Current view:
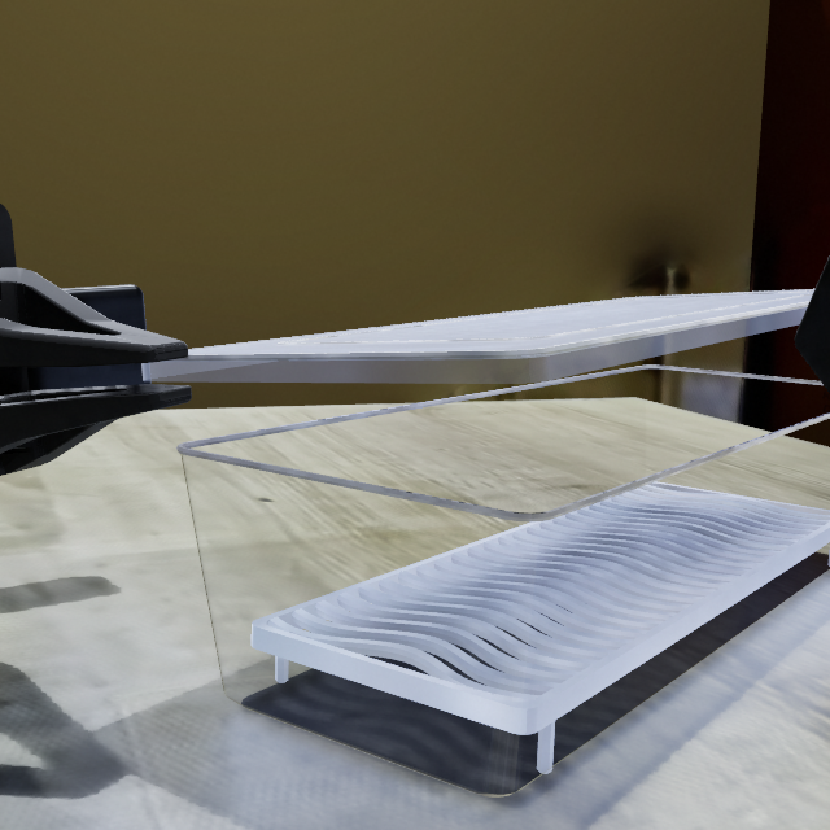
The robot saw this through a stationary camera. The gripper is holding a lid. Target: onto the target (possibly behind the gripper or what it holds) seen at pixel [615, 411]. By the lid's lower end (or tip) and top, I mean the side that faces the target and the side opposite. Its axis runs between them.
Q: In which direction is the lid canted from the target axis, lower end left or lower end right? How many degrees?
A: 6° right
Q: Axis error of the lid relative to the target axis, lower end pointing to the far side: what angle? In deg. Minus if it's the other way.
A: -1
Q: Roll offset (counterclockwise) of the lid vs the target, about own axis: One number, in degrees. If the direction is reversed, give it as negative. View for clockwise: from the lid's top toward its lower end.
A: 1
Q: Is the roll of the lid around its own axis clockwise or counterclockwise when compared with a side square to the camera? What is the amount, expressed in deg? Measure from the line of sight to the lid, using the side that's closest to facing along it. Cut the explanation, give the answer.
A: 26° clockwise
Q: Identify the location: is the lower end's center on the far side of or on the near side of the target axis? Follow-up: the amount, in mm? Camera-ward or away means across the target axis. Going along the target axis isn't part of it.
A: Can't tell exactly from this view: somewhere between 9 mm to the near side and 3 mm to the far side. A closer look or another angle would help.
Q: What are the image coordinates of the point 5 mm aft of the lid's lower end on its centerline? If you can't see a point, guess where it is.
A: [605, 316]
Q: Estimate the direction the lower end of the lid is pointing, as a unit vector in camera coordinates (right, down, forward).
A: [0.06, 0.99, 0.12]
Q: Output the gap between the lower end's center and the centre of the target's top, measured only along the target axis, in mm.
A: 25
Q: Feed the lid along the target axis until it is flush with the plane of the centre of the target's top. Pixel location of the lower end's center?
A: [601, 410]
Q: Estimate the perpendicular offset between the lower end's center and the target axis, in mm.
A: 4
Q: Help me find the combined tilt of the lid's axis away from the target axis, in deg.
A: 6
